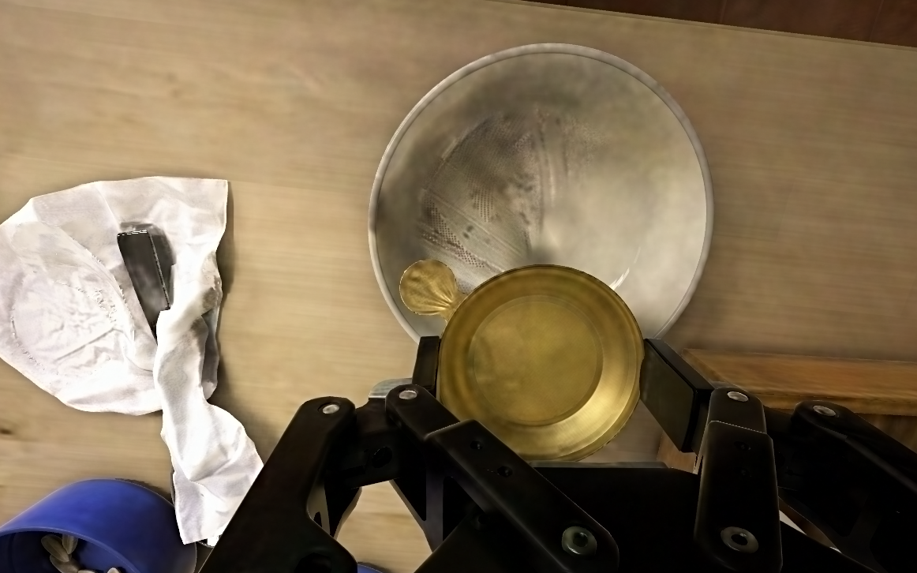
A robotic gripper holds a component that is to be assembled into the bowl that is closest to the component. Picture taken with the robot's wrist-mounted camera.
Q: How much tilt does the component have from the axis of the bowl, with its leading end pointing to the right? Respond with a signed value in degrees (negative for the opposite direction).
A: 0

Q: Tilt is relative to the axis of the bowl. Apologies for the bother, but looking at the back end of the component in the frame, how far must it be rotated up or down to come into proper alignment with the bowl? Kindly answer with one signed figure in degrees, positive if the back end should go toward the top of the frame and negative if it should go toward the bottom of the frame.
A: -7°

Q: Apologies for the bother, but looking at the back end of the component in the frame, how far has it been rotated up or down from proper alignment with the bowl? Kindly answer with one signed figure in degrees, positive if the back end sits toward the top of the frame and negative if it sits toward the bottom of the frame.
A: +7°

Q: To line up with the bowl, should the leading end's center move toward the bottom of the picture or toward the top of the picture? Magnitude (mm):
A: 43.1 mm up

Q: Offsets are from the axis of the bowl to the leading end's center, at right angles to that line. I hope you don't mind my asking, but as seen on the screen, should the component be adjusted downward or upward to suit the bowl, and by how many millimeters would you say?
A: Upward, 43.1 mm
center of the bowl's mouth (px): (542, 237)
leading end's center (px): (535, 361)
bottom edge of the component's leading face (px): (533, 432)
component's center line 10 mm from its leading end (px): (540, 369)
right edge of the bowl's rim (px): (707, 236)
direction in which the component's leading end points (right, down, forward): [-0.02, -0.15, 0.99]
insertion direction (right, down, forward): [-0.02, -0.27, 0.96]
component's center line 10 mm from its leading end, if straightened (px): (540, 373)
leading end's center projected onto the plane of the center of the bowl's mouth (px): (523, 335)
